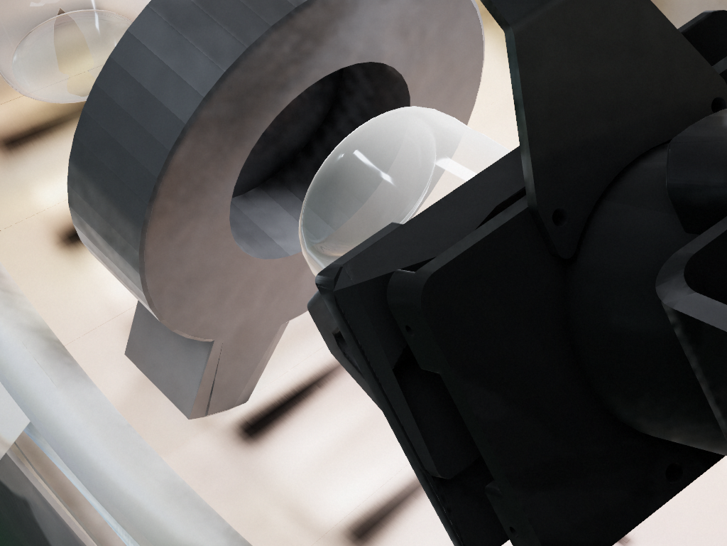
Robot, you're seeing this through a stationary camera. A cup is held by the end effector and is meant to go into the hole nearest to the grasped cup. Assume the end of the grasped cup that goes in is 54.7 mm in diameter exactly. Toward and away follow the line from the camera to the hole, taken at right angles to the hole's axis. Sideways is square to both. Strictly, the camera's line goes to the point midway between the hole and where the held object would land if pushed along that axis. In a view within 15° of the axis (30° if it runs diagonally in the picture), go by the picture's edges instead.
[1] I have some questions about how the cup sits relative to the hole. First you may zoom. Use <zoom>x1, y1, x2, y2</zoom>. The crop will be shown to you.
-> <zoom>170, 0, 530, 360</zoom>
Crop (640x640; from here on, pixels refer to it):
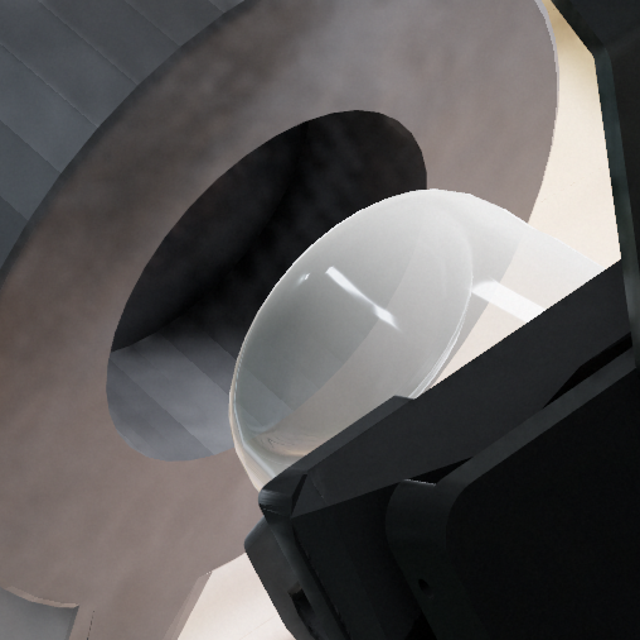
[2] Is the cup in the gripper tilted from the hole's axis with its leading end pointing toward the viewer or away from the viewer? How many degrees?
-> 5° away
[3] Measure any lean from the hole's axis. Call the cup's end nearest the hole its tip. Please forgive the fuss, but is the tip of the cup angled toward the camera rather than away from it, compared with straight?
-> No
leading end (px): (357, 331)
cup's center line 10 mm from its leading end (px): (404, 371)
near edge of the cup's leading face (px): (282, 264)
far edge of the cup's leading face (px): (427, 391)
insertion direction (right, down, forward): [-0.66, -0.59, 0.47]
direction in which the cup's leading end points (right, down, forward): [-0.62, -0.56, 0.54]
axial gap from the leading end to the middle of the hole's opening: 14.9 mm
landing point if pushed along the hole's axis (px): (286, 269)
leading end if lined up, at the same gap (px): (342, 351)
